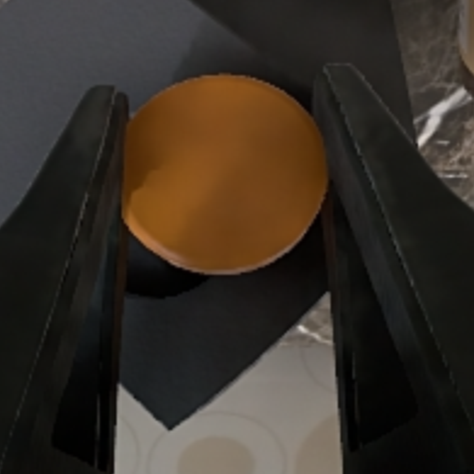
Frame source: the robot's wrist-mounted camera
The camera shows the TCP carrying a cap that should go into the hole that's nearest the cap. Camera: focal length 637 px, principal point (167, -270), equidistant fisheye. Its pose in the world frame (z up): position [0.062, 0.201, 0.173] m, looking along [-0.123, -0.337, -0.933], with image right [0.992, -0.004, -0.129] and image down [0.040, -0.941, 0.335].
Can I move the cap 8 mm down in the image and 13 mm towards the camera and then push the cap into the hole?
Not yet. That move goes the wrong way. Swing the cap's tail end 8° down in the image and 9° away from the camera, pivoting on its leading end. Shift the cap 8 mm down in the image and 13 mm away from the camera. Then guide it straight in.
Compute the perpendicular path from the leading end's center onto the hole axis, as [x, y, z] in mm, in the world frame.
[-14.3, -5.2, 2.6]
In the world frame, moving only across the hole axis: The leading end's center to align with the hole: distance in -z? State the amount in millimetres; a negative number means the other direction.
-3
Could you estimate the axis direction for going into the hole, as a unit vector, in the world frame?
[0.25, -0.88, -0.39]
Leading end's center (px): (222, 184)
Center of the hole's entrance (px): (143, 204)
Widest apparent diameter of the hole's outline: 197 px
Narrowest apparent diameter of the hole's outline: 187 px
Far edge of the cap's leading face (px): (133, 152)
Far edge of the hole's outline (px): (58, 169)
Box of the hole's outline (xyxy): [50, 111, 246, 299]
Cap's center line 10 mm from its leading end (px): (220, 172)
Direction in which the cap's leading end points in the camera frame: [0.11, 0.79, 0.61]
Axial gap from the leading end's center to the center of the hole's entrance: 4 mm
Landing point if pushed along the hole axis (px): (227, 186)
